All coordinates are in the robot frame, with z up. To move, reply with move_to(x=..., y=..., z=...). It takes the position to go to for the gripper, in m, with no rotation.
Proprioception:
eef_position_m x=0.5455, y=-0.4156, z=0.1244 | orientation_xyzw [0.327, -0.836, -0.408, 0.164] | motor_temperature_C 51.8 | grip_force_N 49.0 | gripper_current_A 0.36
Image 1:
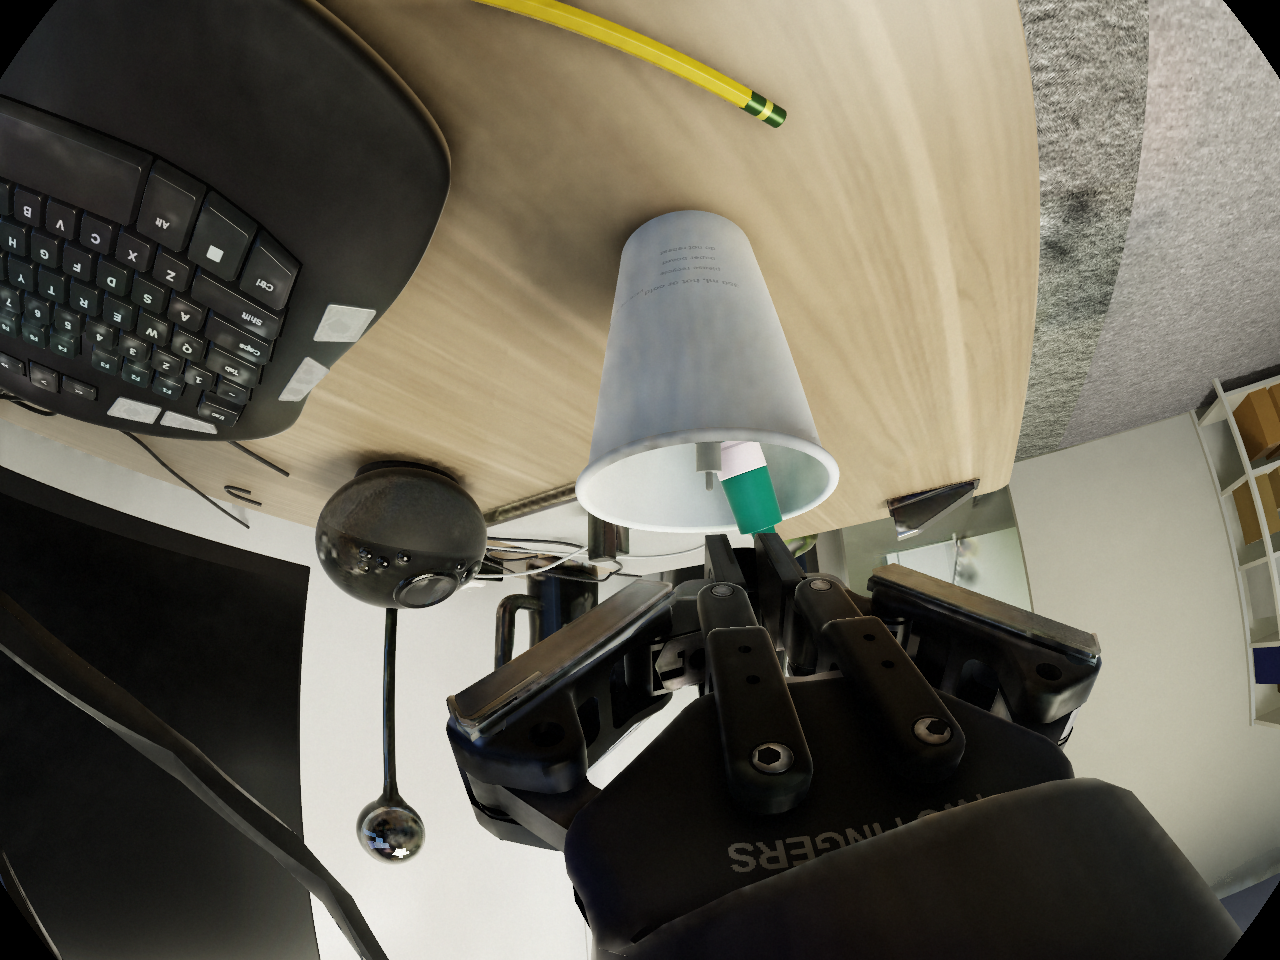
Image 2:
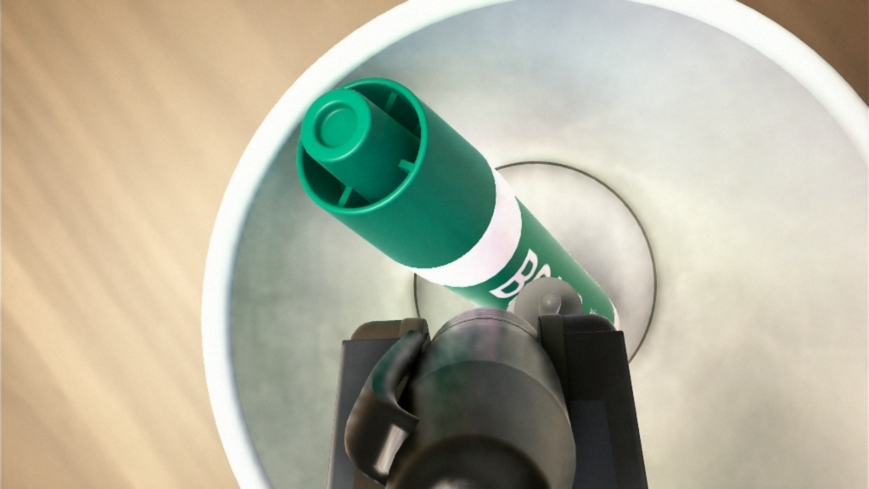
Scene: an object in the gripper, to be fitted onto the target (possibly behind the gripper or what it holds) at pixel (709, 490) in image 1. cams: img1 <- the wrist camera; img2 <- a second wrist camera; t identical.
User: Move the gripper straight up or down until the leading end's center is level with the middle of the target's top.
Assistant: move_to(x=0.5455, y=-0.4156, z=0.1014)
